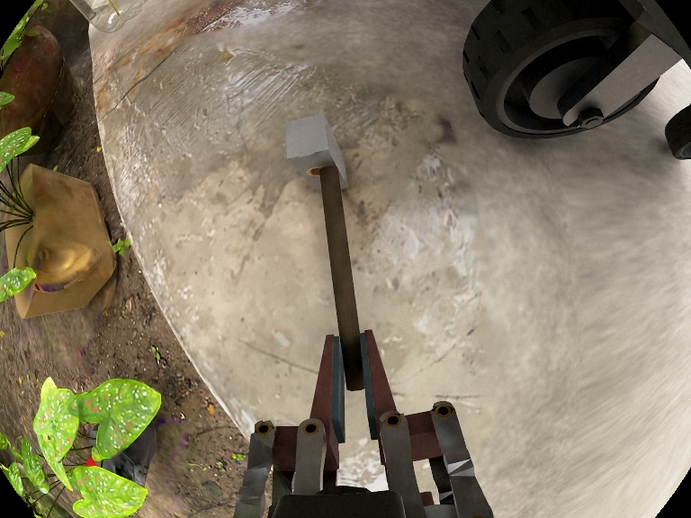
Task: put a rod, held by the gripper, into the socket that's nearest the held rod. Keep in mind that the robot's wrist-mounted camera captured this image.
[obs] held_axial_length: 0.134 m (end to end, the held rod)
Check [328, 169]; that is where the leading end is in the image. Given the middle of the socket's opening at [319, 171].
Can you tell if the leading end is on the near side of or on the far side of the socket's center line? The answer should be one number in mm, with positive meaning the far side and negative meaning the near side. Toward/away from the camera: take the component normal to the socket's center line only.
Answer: -9.3
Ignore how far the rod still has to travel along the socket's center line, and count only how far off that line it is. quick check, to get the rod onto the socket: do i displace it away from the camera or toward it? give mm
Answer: away from the camera, 9.3 mm
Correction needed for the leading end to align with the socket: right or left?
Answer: Left
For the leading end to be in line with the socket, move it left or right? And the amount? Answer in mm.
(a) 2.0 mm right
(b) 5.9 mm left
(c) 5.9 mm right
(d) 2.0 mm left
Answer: b
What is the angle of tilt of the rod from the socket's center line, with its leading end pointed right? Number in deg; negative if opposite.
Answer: 0
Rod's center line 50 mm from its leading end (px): [338, 248]
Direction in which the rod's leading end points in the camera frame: [-0.13, -0.99, 0.09]
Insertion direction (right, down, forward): [-0.12, -0.99, 0.09]
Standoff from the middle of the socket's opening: 3.1 mm
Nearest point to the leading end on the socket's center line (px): [320, 175]
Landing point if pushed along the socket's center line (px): [328, 164]
